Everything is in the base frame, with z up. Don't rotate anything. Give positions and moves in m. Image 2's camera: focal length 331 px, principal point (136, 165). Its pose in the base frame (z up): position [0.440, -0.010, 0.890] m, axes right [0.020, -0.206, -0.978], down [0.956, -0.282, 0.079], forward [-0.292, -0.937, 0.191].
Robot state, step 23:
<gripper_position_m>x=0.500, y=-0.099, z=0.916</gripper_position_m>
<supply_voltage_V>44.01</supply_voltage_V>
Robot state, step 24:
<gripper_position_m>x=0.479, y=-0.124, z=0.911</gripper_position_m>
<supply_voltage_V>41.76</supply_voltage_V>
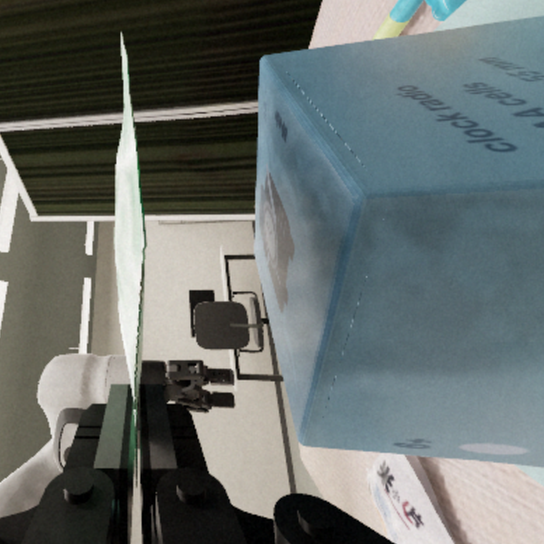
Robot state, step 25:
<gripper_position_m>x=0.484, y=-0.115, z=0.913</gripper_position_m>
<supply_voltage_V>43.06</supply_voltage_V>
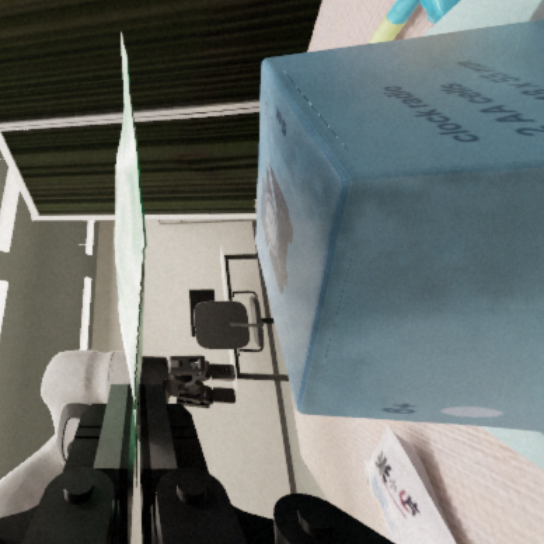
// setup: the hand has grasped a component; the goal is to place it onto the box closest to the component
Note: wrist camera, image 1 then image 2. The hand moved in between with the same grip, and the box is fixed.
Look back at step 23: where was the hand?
x=0.500, y=-0.099, z=0.916
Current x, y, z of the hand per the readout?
x=0.484, y=-0.115, z=0.913
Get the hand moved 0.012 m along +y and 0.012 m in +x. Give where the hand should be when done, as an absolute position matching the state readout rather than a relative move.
x=0.496, y=-0.103, z=0.913
